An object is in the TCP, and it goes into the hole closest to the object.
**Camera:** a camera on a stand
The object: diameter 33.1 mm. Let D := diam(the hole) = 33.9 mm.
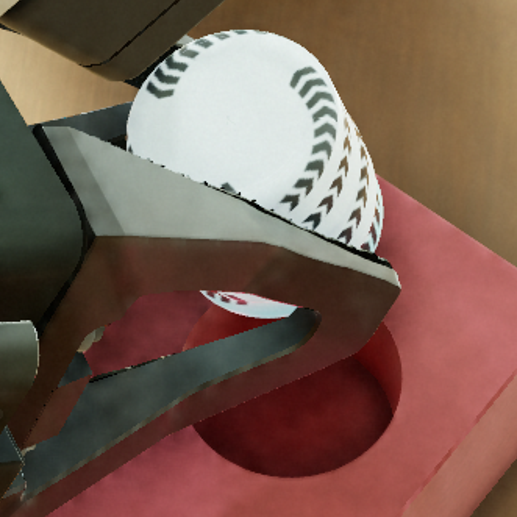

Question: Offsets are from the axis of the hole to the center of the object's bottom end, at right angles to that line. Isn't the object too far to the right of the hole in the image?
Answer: No
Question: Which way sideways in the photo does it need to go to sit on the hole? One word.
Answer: right
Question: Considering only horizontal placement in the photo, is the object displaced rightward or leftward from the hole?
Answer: It's displaced leftward.
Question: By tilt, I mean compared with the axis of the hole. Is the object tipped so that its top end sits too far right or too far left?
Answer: left
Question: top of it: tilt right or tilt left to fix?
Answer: right
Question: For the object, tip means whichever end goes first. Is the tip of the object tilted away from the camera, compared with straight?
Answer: Yes
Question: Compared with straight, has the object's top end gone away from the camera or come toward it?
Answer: Toward
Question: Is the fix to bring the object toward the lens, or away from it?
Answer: Toward the lens, 22.3 mm.
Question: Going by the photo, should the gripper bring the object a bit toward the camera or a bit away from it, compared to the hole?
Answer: A bit toward the camera, 22.3 mm.
